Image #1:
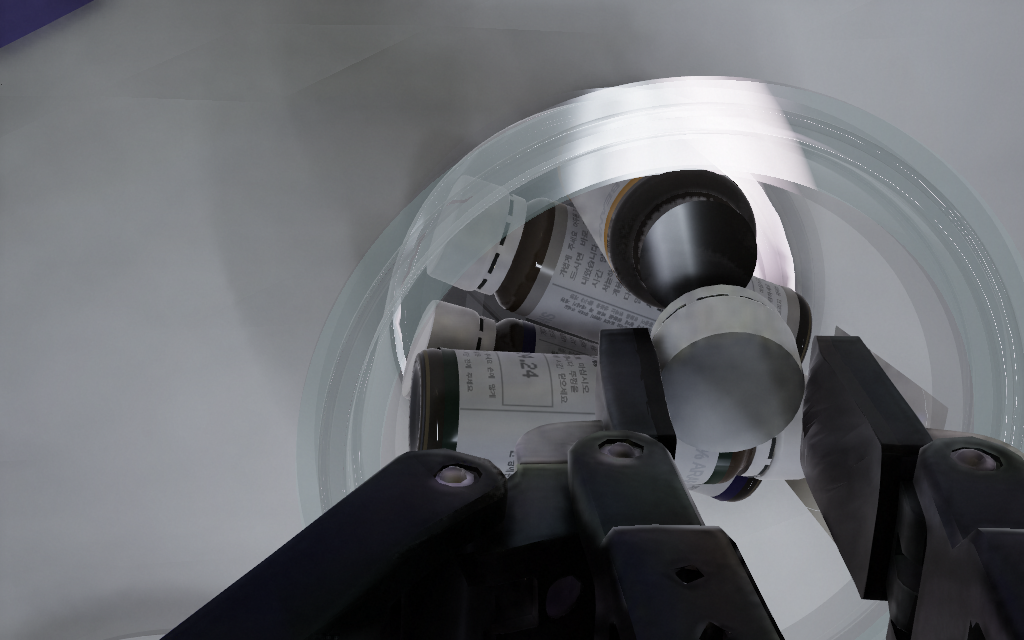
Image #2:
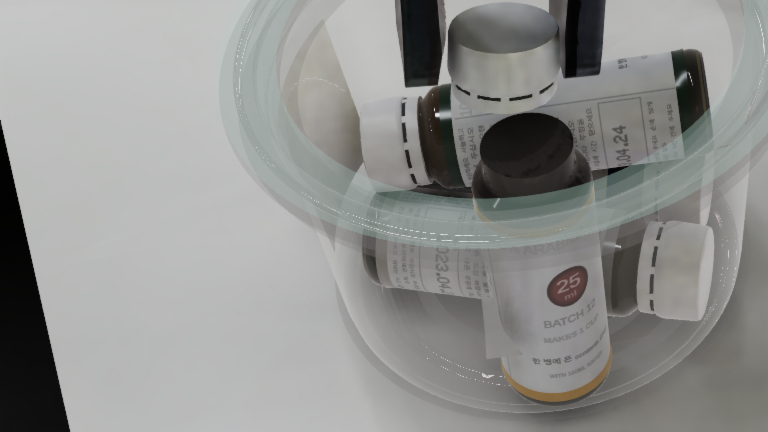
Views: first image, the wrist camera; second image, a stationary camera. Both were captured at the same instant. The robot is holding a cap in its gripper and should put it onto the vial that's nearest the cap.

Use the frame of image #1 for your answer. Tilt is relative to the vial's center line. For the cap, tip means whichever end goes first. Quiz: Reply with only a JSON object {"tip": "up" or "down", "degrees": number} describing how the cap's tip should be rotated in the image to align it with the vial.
{"tip": "down", "degrees": 11}
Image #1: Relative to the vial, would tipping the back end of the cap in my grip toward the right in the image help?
Yes
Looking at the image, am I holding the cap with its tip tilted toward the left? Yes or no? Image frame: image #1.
No
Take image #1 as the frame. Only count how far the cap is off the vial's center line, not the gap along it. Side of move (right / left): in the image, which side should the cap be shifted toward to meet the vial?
Left
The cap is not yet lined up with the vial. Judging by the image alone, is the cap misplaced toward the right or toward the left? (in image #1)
Toward the right
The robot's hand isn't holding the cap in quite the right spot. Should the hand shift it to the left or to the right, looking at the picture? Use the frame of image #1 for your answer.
It should shift it to the left.
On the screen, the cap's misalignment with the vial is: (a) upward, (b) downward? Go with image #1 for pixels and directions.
(b) downward
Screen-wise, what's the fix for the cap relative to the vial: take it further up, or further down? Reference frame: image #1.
Take it further up on the screen.
